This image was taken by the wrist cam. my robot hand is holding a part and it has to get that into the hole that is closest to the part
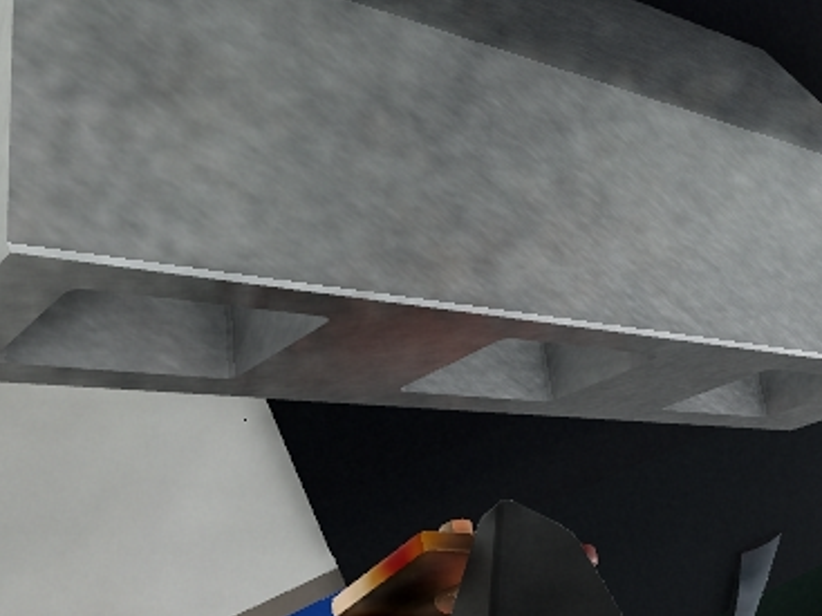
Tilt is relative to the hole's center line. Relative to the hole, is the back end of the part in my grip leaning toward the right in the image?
Yes
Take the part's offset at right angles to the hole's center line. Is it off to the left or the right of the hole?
left
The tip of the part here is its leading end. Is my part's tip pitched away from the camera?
Yes.
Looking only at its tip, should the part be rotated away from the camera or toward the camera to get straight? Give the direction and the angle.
Toward the camera, 13°
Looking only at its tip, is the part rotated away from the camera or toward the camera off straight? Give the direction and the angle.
Away from the camera, 13°
